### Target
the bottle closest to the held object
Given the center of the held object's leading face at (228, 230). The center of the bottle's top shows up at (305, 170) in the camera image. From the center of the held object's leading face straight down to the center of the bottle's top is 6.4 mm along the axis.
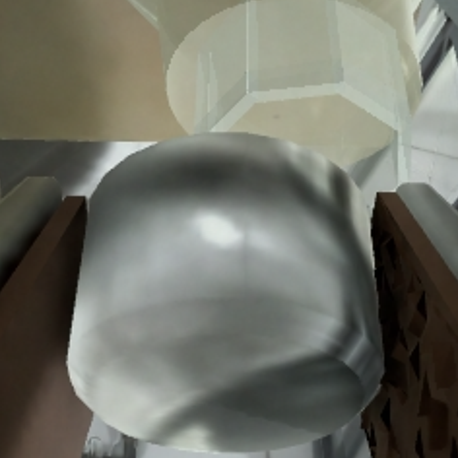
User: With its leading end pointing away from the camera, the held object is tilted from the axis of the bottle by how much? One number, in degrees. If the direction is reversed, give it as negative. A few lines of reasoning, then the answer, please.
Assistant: If it were straight, the held object would be seen about 50° from end-on
It's seen about 53° from end-on
Its rear end leans 53 - 50 = 3° further from the camera, so its leading end points nearer to the camera
Final answer: -3
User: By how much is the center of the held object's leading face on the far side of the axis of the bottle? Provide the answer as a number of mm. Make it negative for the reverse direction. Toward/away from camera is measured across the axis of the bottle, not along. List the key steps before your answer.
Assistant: Leading end at (228, 230), bottle at (305, 170)
Gap along the axis ≈ 6.4 mm
Pushed straight on, it lands at (228, 187)
Its miss has a component of 13.8 px further from the camera
Scale that way ≈ 6.29 px/mm
Offset = 13.8 / 6.29 = 2.2 mm
Final answer: 2.2
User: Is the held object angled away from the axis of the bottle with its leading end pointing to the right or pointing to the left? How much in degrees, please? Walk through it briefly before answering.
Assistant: Leading end at (228, 230)
20 mm back along its center line: (225, 401)
If it were straight, that would be at (228, 396)
The difference has a component of 4.3 px to the left
At about 10.74 px/mm, that's 4.3 / 10.74 = 0.4 mm
Its rear end leans asin(0.4 / 20) = 1° that way, so its leading end points to the right
Final answer: right, 1°
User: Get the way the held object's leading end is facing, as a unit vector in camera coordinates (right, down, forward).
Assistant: [0.00, -0.84, 0.55]
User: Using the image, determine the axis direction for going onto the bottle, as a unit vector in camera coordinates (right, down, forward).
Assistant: [-0.01, -0.81, 0.59]
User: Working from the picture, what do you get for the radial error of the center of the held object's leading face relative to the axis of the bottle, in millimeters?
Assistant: 8.8 mm
